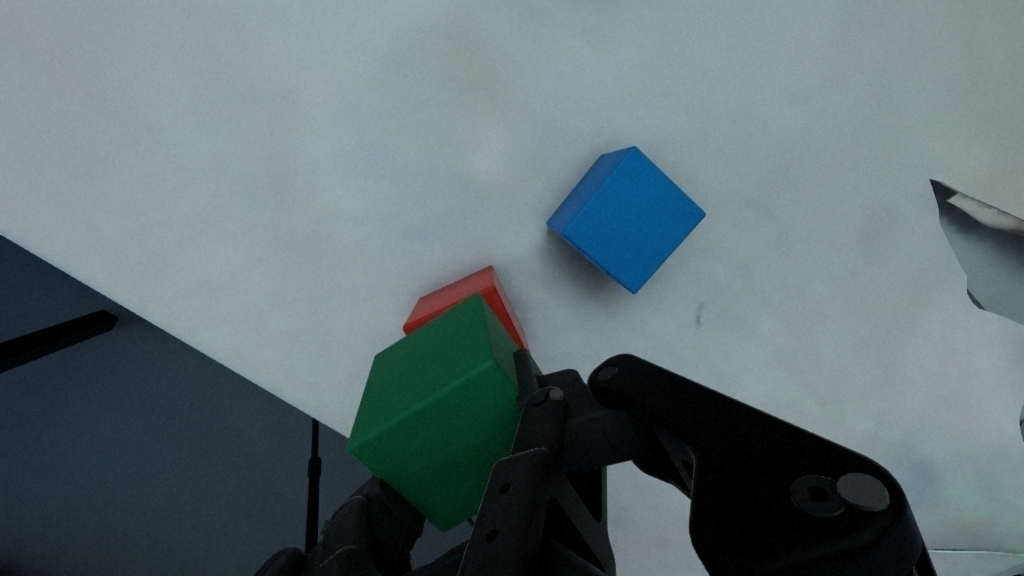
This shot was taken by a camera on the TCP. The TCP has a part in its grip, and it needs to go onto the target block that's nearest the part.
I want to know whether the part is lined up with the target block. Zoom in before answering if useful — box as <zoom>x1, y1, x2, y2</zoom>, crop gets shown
<zoom>350, 220, 690, 560</zoom>
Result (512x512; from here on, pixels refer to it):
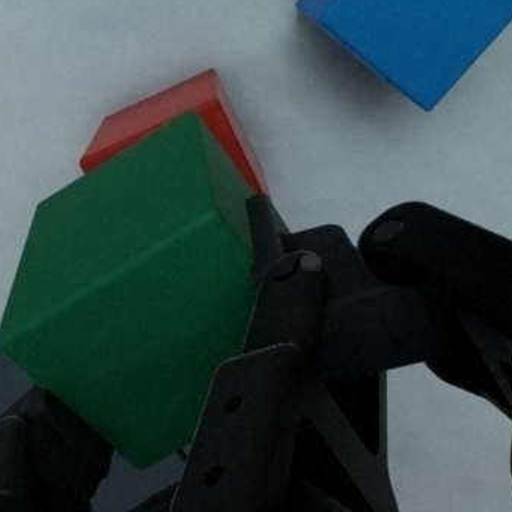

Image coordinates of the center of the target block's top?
(180, 195)

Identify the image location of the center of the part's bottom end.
(164, 217)

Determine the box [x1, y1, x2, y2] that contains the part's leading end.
[34, 104, 281, 314]

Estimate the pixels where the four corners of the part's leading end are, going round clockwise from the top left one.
(34, 203), (193, 104), (281, 229), (140, 314)

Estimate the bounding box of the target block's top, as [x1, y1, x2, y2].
[75, 97, 279, 285]

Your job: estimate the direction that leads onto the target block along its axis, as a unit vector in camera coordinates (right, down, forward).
[-0.07, -0.26, 0.96]

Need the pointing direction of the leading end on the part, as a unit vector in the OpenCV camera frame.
[-0.16, -0.38, 0.91]

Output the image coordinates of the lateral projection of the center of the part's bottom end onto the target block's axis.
(177, 233)

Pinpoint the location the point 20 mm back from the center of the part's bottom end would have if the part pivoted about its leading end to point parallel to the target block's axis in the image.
(159, 254)

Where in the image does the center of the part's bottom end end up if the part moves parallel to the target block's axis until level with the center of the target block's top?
(169, 181)

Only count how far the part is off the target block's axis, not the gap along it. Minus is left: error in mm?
-4.1 mm

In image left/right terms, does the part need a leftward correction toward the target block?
No

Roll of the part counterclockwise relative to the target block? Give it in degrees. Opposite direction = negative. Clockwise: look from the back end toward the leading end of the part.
7.1

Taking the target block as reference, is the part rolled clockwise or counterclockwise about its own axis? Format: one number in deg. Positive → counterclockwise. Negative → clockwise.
7.1

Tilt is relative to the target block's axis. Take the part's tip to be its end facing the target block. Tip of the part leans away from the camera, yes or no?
No

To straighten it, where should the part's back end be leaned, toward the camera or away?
It should be leaned toward the camera.

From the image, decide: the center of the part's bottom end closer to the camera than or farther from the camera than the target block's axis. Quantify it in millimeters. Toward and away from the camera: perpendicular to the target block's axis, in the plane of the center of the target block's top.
4.7 mm closer

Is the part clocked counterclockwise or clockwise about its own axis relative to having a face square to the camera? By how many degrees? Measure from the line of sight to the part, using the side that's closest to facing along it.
30.7° counterclockwise
